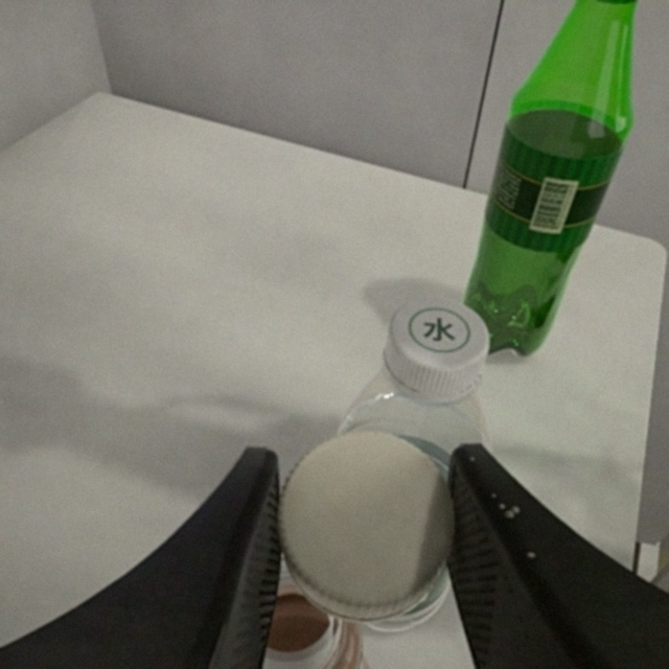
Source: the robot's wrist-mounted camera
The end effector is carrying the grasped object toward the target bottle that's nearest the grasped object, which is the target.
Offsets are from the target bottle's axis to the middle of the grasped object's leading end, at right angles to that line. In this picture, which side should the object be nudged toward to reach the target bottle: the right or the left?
It should be nudged toward the left.

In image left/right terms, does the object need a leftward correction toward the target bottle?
Yes

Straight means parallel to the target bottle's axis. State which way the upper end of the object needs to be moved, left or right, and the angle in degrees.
Right, 2 degrees

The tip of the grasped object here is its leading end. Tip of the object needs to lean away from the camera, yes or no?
No
